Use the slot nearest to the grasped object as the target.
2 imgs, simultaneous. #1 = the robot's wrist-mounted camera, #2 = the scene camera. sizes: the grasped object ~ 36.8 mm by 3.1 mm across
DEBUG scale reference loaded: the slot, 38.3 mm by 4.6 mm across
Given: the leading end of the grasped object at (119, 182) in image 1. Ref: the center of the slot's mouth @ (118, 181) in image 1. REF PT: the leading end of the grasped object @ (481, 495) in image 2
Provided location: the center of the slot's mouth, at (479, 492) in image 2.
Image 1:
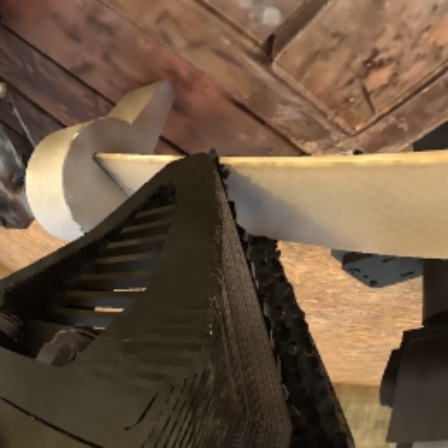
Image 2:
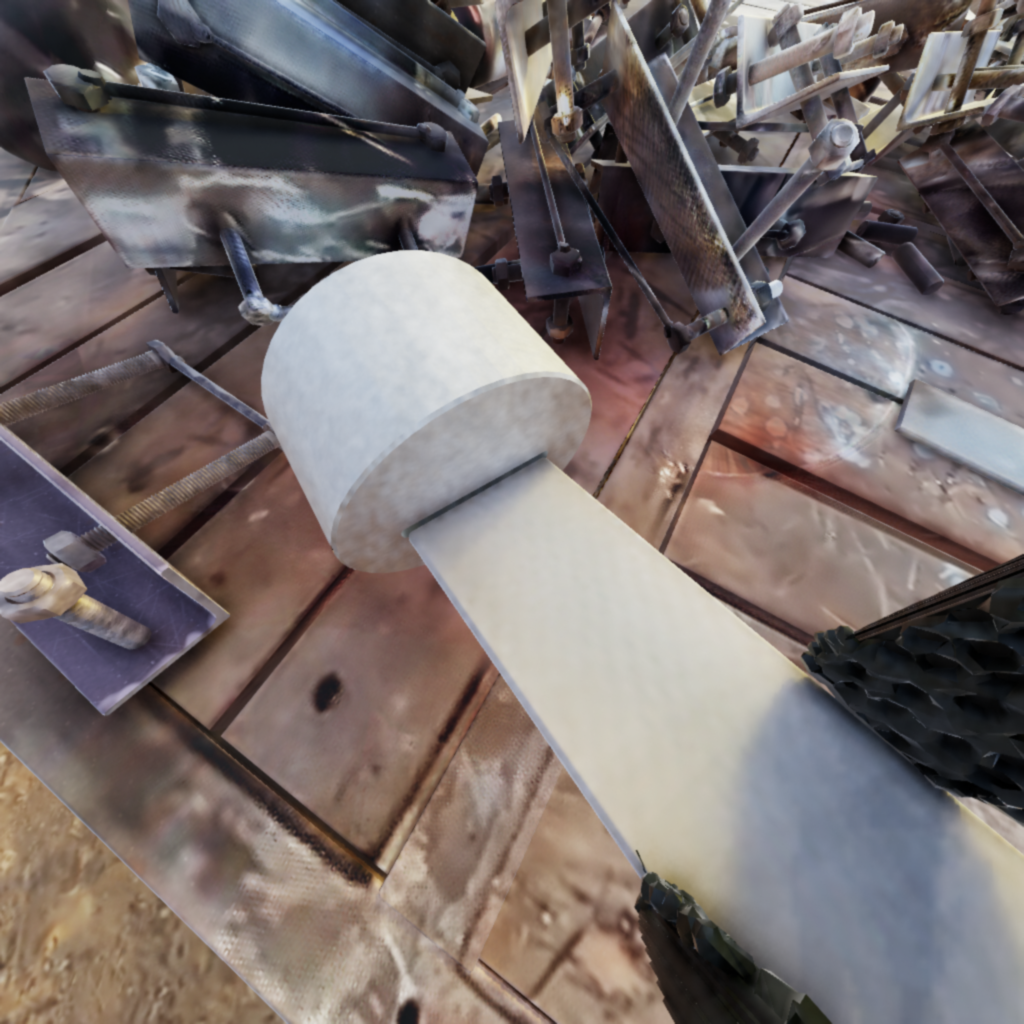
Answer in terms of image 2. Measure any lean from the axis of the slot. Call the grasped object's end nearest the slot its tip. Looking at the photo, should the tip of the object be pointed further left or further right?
It should be pointed further right.
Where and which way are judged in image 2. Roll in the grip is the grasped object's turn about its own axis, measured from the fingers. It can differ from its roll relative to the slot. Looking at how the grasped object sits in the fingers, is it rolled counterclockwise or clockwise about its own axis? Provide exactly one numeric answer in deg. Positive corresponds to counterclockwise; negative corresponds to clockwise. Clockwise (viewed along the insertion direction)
+1
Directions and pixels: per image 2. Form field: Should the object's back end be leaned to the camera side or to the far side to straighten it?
The back end should be leaned 14° to the far side.
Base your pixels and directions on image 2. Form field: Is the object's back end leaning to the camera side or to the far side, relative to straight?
The back end leans 14° to the camera side.
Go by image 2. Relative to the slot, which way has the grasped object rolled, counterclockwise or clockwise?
clockwise
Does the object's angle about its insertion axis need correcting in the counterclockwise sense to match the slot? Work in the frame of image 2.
Yes.
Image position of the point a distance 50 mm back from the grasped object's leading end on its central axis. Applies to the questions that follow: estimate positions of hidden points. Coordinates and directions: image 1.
(190, 194)
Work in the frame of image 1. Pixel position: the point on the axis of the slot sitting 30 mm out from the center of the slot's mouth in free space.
(166, 175)
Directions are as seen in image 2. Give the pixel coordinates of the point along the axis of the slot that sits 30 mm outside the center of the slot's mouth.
(557, 606)
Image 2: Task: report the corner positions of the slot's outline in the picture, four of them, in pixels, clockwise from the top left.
(399, 532), (548, 448), (546, 459), (404, 539)
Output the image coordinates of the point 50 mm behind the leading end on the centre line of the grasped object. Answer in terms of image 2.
(665, 691)
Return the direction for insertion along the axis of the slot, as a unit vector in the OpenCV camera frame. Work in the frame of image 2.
[-0.55, -0.78, 0.30]
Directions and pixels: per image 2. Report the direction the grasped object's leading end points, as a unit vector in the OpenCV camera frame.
[-0.60, -0.62, 0.51]
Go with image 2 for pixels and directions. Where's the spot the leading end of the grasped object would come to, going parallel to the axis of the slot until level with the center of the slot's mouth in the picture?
(479, 491)
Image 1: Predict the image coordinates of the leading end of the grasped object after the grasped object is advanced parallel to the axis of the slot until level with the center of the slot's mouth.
(117, 182)
